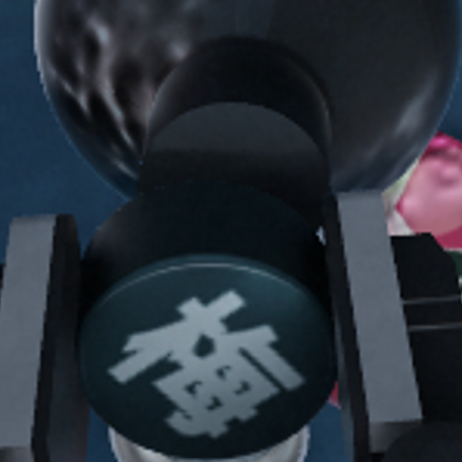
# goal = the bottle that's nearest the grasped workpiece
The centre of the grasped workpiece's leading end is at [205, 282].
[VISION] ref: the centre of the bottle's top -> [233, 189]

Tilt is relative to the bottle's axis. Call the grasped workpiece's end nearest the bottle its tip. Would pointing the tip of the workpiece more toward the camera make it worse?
Yes

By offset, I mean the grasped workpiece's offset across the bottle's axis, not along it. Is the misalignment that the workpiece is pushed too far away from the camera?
Yes

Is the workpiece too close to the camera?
No.

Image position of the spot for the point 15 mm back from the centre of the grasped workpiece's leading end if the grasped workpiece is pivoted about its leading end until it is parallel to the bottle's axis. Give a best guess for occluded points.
[197, 353]

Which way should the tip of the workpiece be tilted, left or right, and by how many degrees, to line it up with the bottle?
Right, 5 degrees

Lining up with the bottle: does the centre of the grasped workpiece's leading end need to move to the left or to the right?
right

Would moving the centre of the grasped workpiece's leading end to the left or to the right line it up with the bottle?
right

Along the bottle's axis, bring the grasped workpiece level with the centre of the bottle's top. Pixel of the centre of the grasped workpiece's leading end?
[211, 228]

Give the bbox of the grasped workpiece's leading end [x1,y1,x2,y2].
[80, 178, 331, 378]
